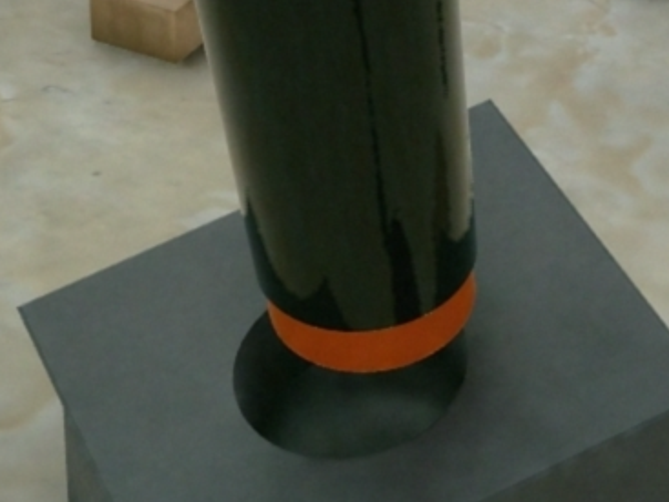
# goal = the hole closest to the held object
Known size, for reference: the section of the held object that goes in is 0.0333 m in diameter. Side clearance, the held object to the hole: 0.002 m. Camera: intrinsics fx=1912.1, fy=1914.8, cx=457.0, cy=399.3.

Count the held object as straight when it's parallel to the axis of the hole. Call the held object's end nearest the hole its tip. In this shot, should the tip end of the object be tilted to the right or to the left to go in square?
It should be tilted to the right.
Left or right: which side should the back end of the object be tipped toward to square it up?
Left
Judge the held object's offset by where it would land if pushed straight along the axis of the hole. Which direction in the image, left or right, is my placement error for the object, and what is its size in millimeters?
Right, 5.8 mm
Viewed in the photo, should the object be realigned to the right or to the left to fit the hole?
Left
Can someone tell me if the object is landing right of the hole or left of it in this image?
It's landing right of it.
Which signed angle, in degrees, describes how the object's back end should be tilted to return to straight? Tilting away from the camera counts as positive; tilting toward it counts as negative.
-4°
